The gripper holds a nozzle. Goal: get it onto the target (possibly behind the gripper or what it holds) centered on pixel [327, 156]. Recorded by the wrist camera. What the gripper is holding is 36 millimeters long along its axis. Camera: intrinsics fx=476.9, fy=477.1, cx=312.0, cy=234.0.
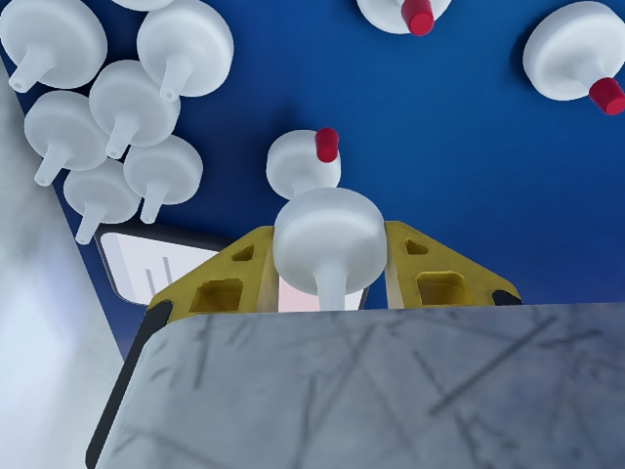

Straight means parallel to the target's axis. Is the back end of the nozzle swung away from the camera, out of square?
No
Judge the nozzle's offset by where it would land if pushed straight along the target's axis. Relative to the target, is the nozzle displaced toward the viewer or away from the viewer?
Away from the viewer
